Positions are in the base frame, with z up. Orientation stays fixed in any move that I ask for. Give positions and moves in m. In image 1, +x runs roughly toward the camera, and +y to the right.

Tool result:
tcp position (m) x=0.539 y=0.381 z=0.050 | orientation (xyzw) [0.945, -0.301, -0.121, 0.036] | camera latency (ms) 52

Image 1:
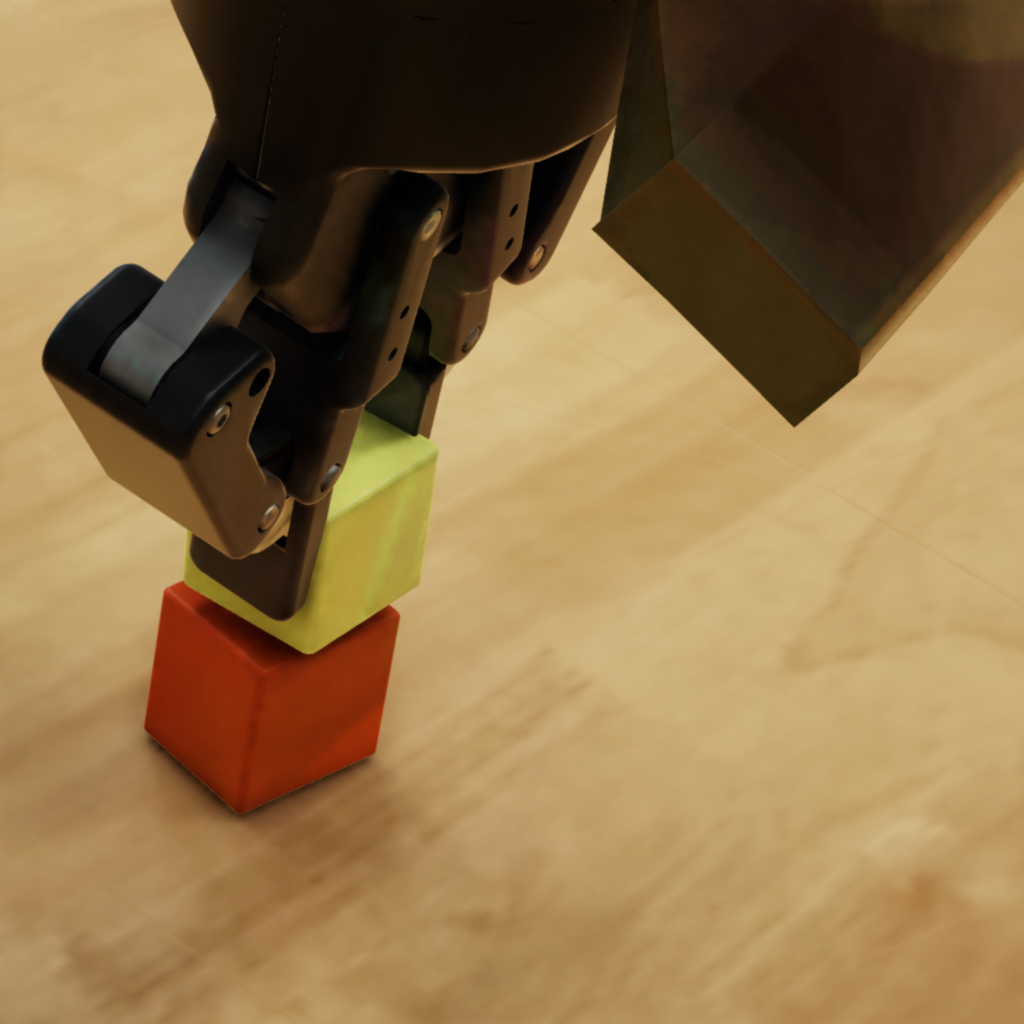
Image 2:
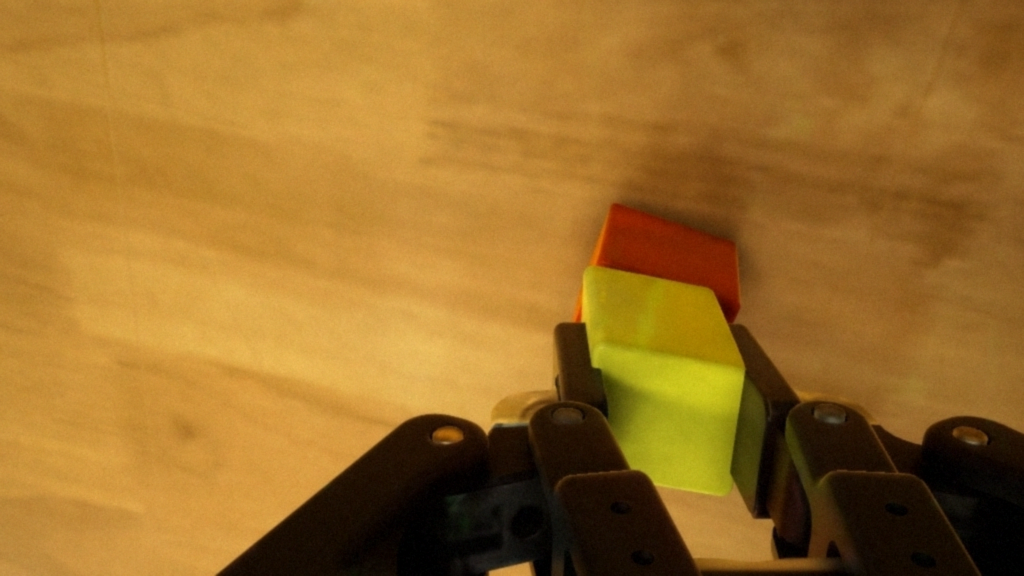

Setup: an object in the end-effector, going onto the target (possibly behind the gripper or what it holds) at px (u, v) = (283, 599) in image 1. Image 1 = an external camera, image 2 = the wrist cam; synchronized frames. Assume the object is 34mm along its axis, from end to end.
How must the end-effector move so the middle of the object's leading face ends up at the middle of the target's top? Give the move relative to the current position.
x=-0.001 y=-0.003 z=-0.005

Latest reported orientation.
[0.945, -0.301, -0.121, 0.036]
